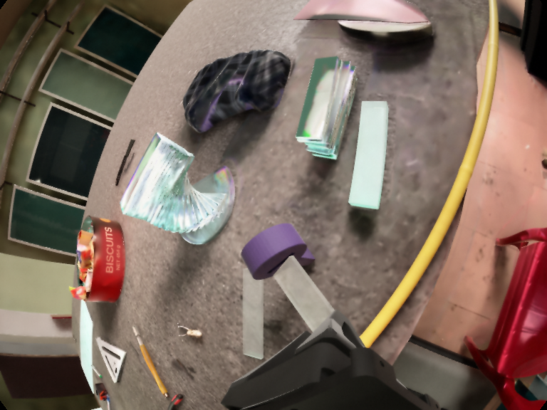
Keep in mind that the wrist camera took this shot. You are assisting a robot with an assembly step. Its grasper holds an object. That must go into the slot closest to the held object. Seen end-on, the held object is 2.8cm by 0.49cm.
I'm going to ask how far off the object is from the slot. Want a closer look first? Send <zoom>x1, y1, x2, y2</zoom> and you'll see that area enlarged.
<zoom>240, 250, 350, 360</zoom>
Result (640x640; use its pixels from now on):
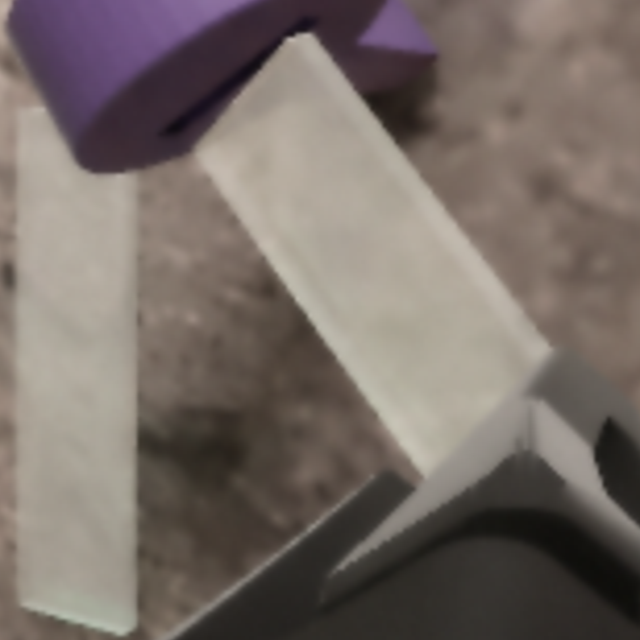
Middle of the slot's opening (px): (238, 78)
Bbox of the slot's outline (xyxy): [155, 16, 323, 135]

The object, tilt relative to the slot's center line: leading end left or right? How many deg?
Left, 3°

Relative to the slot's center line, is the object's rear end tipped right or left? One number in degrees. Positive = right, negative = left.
3

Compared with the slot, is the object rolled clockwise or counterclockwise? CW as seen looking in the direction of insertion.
Counterclockwise
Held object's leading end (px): (248, 92)
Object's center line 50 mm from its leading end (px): (457, 378)
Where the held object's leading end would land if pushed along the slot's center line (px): (239, 78)
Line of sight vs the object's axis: 73°
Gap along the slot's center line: 2.5 mm
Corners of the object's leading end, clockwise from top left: (287, 36), (311, 29), (213, 142), (189, 150)

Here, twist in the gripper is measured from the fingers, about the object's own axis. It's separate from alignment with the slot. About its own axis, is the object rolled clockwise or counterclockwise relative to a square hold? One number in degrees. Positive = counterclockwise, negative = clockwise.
18
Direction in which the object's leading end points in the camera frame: [-0.53, -0.68, 0.50]
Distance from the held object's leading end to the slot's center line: 0.2 mm
